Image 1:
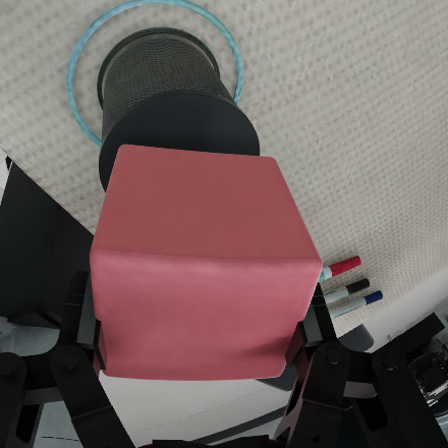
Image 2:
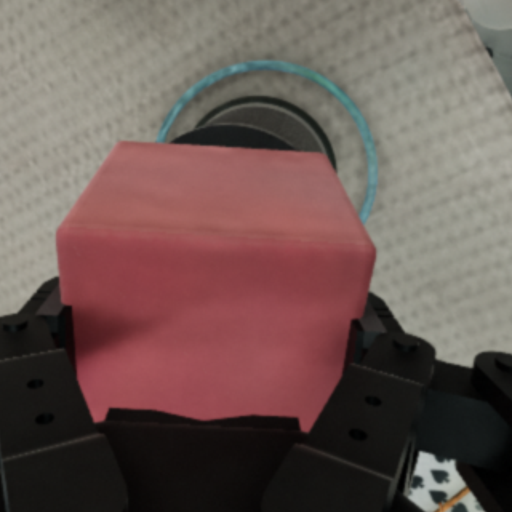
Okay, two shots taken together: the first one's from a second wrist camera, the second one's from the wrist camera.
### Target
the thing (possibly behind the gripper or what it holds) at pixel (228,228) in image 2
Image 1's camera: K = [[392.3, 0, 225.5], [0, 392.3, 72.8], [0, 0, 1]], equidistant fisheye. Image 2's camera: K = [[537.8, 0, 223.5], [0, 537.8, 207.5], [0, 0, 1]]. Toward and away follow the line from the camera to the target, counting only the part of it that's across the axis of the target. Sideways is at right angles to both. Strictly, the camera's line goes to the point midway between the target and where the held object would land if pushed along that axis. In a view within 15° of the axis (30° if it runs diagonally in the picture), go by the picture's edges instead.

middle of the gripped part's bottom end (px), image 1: [193, 216]
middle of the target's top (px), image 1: [182, 168]
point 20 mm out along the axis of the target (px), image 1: [189, 193]
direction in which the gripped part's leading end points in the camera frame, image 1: [-0.11, -0.30, 0.95]
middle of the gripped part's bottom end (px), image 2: [213, 239]
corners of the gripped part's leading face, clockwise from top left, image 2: [117, 134], [327, 152], [297, 329], [115, 315]
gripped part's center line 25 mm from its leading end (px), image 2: [211, 274]
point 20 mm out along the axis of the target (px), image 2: [219, 246]
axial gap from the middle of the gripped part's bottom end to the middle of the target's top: 29 mm
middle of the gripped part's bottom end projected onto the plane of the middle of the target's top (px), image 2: [228, 214]
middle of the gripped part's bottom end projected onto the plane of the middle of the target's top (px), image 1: [182, 177]
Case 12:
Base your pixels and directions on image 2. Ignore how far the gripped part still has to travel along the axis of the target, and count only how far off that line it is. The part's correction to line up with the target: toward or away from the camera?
Away
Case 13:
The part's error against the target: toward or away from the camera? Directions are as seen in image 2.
Toward
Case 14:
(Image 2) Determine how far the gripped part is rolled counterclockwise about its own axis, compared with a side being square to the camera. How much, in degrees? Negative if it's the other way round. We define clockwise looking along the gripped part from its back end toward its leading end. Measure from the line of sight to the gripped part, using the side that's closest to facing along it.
-1
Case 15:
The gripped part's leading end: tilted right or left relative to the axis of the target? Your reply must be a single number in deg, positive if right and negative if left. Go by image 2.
-12
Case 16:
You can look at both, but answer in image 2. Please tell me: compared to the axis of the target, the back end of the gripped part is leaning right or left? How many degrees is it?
12 degrees right
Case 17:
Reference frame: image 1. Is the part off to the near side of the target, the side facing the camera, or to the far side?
far
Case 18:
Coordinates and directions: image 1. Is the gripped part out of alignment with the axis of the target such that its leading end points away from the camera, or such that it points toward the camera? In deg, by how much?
8 degrees away
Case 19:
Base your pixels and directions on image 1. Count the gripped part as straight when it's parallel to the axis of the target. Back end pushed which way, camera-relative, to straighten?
Away from the camera.
